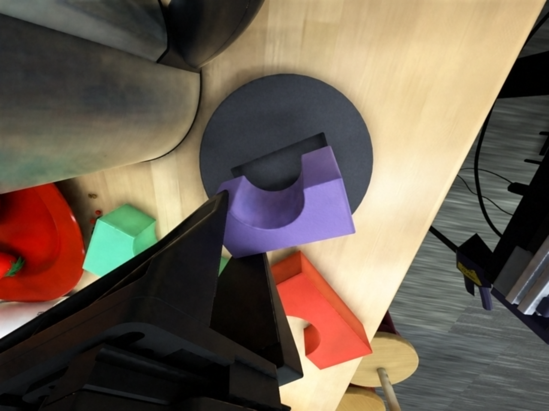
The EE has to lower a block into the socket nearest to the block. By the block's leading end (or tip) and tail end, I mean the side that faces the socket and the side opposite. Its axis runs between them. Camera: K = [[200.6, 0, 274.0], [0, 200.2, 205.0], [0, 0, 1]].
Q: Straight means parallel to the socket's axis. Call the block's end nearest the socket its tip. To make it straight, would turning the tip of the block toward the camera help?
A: No

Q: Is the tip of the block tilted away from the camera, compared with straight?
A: No
